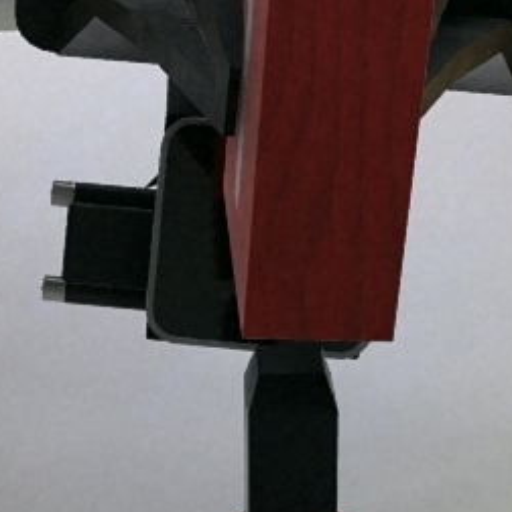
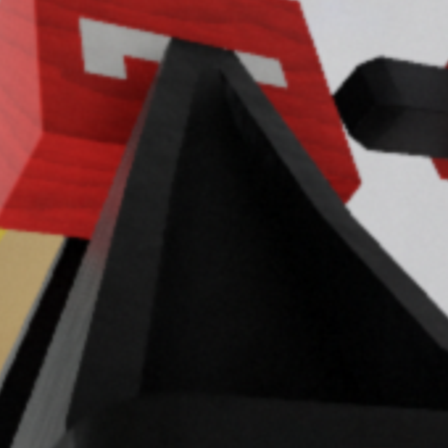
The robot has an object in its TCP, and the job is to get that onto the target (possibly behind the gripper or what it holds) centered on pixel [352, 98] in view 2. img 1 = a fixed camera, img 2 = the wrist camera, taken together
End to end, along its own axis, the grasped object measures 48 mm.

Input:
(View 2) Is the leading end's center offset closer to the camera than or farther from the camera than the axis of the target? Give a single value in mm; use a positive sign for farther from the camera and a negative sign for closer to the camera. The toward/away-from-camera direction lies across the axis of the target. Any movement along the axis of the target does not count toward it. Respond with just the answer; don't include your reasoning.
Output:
-2
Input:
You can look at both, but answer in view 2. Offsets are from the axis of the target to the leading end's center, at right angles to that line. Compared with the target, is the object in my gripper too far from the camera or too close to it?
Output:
It's too close to the camera.
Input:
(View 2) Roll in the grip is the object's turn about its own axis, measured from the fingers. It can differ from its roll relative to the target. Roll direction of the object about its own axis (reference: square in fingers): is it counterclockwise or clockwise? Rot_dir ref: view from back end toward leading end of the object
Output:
counterclockwise
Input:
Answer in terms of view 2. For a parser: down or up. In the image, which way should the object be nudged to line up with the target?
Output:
up
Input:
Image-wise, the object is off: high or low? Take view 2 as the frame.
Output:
Low
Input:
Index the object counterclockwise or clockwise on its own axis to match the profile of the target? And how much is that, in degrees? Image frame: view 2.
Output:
clockwise, 6.6°
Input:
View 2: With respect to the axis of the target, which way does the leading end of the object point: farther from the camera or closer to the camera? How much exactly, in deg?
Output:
closer, 8.1°
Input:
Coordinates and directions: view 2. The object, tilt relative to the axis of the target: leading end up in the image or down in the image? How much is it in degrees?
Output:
down, 2.7°
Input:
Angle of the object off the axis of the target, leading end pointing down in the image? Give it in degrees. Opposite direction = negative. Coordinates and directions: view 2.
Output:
+2.7
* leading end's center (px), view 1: (302, 260)
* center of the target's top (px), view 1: (289, 359)
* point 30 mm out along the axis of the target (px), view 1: (289, 147)
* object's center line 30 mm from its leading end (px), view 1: (321, 56)
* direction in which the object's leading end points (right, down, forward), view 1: [-0.04, 0.90, 0.44]
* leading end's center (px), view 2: (301, 123)
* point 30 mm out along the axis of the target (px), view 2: (207, 77)
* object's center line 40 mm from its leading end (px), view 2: (66, 80)
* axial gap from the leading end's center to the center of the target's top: 12 mm
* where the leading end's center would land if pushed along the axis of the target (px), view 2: (357, 130)
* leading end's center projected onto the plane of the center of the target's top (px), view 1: (302, 342)
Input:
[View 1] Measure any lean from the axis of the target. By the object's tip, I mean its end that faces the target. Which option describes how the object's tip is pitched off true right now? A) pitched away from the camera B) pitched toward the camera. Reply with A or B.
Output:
A
